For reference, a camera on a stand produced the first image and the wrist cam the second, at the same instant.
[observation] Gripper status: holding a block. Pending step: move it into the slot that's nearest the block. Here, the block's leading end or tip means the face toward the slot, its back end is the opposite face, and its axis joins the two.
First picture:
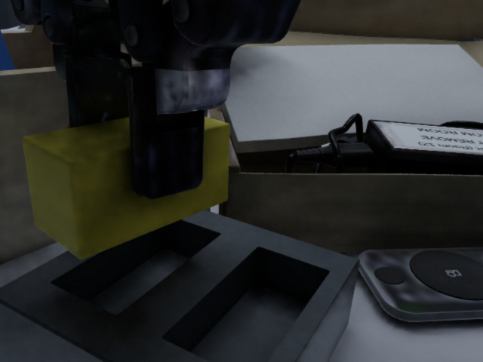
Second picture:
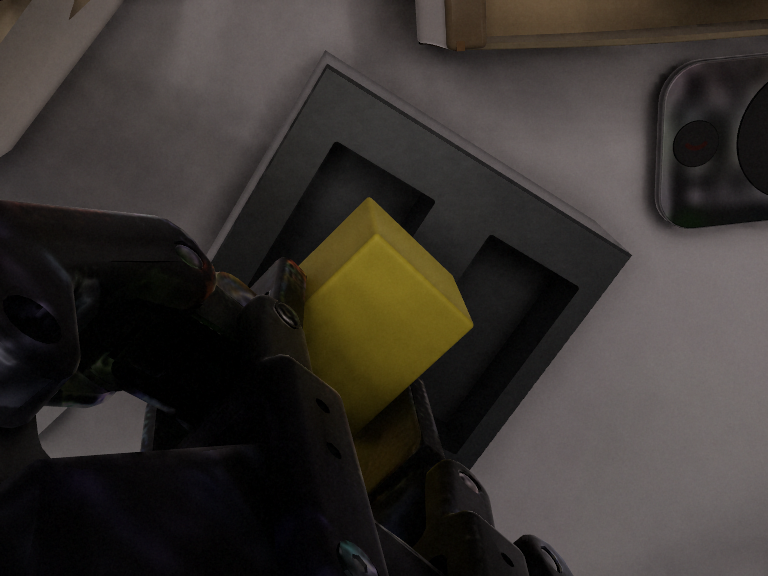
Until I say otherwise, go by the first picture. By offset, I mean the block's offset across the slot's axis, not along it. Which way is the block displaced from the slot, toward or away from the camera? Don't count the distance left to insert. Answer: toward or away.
toward
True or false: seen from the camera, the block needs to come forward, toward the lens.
False
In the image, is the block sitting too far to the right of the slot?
No
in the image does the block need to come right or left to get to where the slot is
right
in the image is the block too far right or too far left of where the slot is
too far left
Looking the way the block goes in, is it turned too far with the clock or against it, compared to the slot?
With it
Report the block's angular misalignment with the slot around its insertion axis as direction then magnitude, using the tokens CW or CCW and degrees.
CW 13
